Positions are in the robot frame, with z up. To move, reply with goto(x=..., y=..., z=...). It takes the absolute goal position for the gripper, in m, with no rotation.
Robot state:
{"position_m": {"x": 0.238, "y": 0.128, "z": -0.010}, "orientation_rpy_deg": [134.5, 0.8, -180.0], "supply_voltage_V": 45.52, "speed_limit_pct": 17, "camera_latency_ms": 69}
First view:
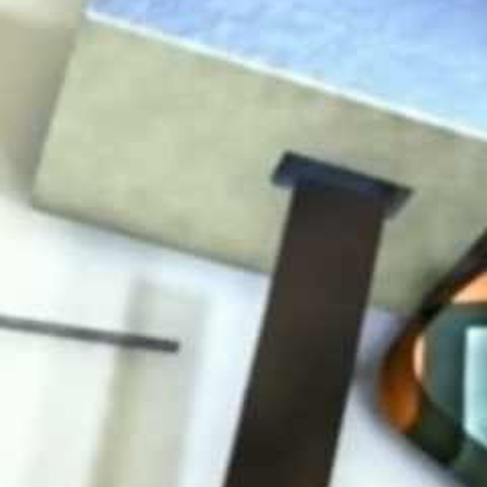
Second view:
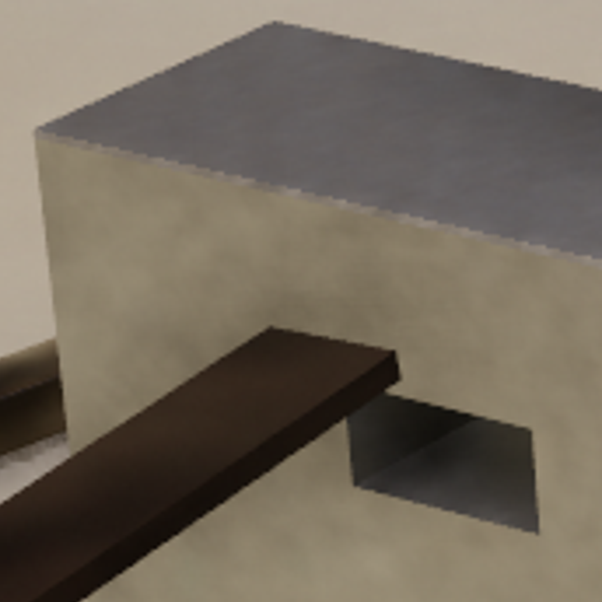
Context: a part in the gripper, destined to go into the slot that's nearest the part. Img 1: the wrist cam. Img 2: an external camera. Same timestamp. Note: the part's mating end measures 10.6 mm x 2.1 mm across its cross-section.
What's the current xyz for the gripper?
{"x": 0.238, "y": 0.128, "z": -0.010}
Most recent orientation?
[134.5, 0.8, -180.0]
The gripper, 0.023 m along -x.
goto(x=0.215, y=0.128, z=-0.010)
